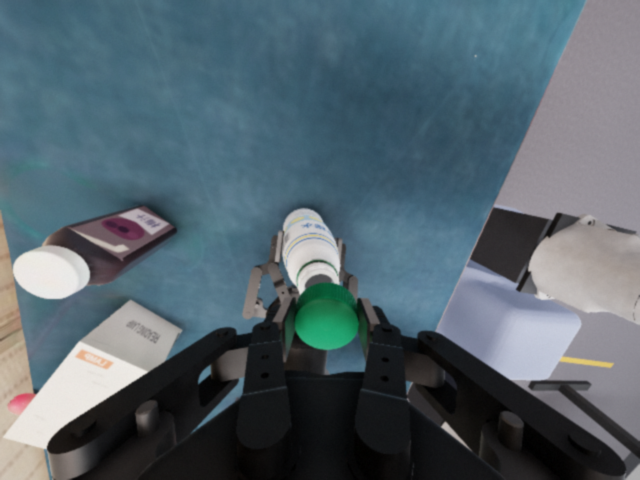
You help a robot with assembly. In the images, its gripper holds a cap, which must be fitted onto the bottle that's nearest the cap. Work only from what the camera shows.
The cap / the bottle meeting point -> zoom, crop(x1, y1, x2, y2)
crop(260, 230, 390, 360)
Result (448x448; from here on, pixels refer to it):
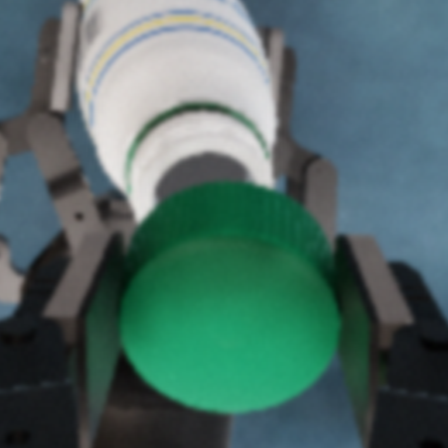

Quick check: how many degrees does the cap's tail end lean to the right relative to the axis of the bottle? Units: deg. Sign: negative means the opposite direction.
-10

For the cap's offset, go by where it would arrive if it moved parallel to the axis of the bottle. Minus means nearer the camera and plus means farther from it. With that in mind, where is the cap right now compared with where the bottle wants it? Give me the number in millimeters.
-3.9 mm
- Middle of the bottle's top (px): (205, 200)
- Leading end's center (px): (229, 270)
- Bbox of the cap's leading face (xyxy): [125, 179, 333, 353]
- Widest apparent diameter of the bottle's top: 140 px
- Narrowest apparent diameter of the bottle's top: 121 px
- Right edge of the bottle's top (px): (273, 181)
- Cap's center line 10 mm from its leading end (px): (229, 304)
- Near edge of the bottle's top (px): (189, 139)
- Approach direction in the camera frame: [-0.14, -0.32, 0.94]
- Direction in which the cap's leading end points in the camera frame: [0.03, -0.35, 0.94]
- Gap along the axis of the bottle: 33.7 mm
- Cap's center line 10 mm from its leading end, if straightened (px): (238, 302)
